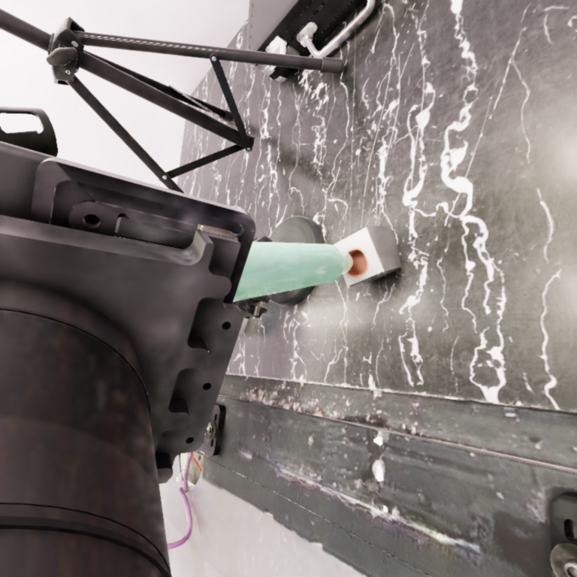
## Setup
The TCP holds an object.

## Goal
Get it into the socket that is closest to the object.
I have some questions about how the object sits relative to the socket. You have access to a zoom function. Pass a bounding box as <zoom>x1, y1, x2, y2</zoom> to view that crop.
<zoom>270, 200, 370, 300</zoom>
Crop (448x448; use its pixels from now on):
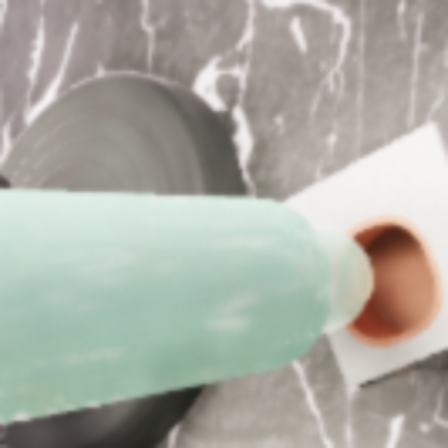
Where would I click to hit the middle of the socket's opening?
(383, 281)
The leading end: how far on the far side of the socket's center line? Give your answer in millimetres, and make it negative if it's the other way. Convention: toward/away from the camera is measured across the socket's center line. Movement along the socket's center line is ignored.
8.6
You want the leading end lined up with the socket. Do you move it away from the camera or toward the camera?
Toward
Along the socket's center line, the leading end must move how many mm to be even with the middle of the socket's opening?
2.8 mm
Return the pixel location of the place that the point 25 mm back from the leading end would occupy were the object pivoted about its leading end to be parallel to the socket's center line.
(269, 292)
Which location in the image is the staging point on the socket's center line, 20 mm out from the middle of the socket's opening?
(331, 292)
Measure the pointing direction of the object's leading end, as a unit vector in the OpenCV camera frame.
[0.55, -0.10, 0.83]
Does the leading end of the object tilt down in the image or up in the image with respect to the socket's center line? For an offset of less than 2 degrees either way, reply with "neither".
Down
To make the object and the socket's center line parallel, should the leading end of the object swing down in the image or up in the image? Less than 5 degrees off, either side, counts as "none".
none
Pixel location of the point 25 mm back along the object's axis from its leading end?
(282, 283)
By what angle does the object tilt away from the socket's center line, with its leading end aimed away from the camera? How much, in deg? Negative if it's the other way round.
7
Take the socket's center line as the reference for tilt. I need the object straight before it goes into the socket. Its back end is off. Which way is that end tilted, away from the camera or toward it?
Toward the camera.
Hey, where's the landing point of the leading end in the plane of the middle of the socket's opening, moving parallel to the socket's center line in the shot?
(344, 277)
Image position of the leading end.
(337, 278)
